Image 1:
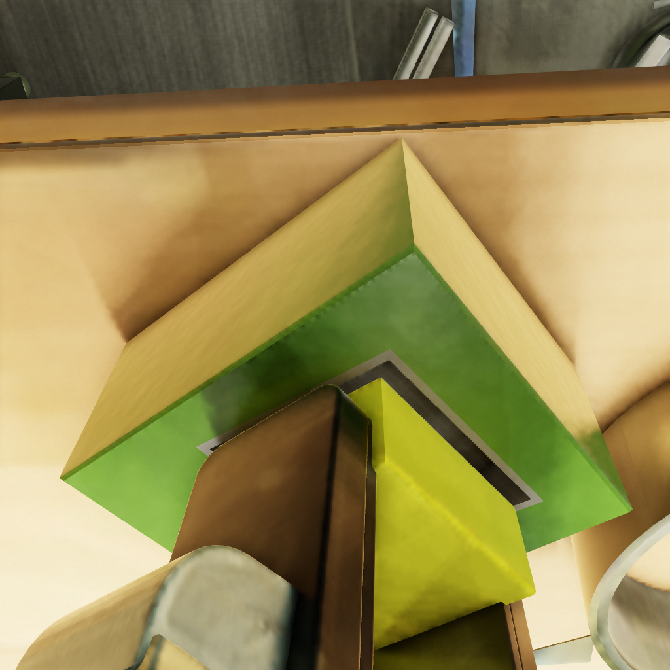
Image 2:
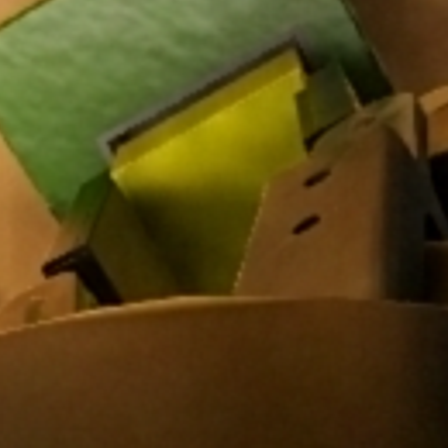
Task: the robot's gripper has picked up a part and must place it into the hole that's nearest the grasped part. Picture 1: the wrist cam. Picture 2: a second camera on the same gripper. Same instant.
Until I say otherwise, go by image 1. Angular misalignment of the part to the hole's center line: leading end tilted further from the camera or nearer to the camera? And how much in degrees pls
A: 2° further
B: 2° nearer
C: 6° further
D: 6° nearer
A
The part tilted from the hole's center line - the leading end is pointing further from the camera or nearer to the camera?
Further
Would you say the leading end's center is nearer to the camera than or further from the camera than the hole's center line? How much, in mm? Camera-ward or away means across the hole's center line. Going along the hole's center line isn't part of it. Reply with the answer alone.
0 mm
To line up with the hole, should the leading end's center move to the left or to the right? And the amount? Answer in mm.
Right, 1 mm
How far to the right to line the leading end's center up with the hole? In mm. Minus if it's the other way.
1
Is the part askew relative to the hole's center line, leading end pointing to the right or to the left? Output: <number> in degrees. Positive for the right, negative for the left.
-1
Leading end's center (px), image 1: [369, 480]
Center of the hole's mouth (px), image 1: [373, 474]
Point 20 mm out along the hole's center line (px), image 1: [374, 610]
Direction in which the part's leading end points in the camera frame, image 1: [0.03, -0.56, 0.83]
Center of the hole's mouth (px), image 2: [243, 177]
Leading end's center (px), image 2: [244, 175]
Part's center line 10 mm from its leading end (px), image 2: [245, 196]
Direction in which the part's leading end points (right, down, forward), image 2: [-0.02, -0.34, 0.94]
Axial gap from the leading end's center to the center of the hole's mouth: 1 mm
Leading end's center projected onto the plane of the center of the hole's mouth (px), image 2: [244, 173]
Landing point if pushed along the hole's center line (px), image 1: [369, 474]
